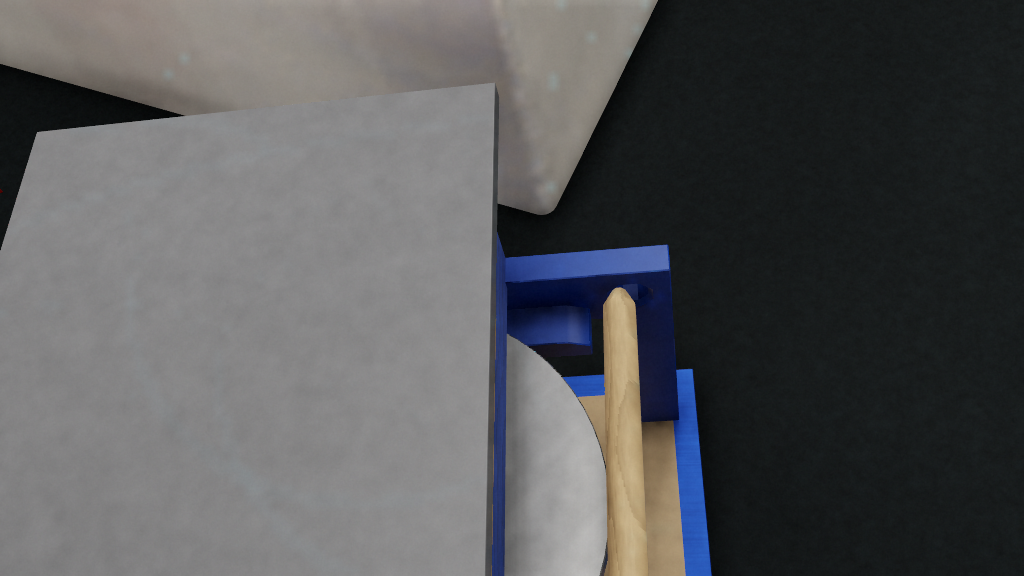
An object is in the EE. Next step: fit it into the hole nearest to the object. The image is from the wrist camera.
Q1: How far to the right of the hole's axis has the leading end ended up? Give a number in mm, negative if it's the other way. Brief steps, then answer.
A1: Leading end at (618, 291), hole at (630, 295)
Gap along the axis ≈ 2.6 mm
Pushed straight in, it lands at (618, 282)
Its miss has a component of 11.1 px left
Scale that way ≈ 3.88 px/mm
Offset = 11.1 / 3.88 = 2.9 mm
Answer: -2.9
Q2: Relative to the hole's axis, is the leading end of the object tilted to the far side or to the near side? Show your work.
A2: If it were straight, the object would be seen about 61° from end-on
It's seen about 46° from end-on
Its back end leans 61 - 46 = 15° to the near side, so its leading end points to the far side
Answer: Far side
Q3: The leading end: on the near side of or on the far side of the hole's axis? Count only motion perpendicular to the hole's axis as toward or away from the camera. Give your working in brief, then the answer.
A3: Leading end at (618, 291), hole at (630, 295)
Gap along the axis ≈ 2.6 mm
Pushed straight in, it lands at (618, 282)
Its miss has a component of 13.4 px to the near side
Scale that way ≈ 1.9 px/mm
Offset = 13.4 / 1.9 = 7.1 mm
Answer: Near side
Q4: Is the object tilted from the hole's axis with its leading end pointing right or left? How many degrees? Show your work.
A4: Leading end at (618, 291)
50 mm back along its center line: (624, 454)
If it were straight, that would be at (629, 480)
The difference has a component of 3.0 px left
At about 4.46 px/mm, that's 3.0 / 4.46 = 0.7 mm
Its back end leans asin(0.7 / 50) = 1° that way, so its leading end points right
Answer: Right, 1°
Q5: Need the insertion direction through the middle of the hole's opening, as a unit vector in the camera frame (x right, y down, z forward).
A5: [0.00, -0.87, 0.50]
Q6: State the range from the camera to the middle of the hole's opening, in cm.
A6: 26.8 cm
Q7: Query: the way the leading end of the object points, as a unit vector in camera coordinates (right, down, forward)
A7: [0.05, -0.72, 0.69]
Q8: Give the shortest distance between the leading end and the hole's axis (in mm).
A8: 7.6 mm
